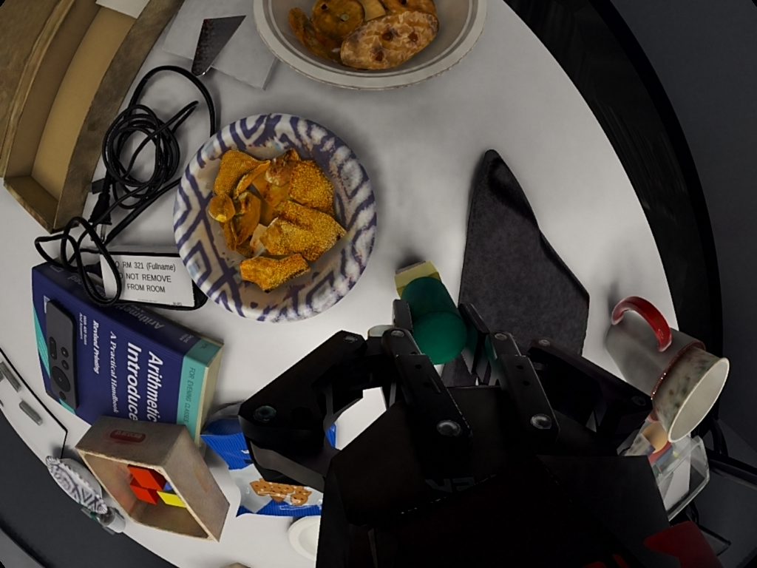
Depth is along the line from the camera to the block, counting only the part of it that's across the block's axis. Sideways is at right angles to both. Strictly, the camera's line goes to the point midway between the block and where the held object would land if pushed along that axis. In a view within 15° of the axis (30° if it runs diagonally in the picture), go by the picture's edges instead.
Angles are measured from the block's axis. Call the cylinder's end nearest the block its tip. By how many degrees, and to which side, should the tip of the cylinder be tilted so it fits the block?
4° to the left
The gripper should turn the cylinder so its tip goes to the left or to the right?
So the tip goes to the left.
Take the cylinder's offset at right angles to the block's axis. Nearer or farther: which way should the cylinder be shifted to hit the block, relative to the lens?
Farther
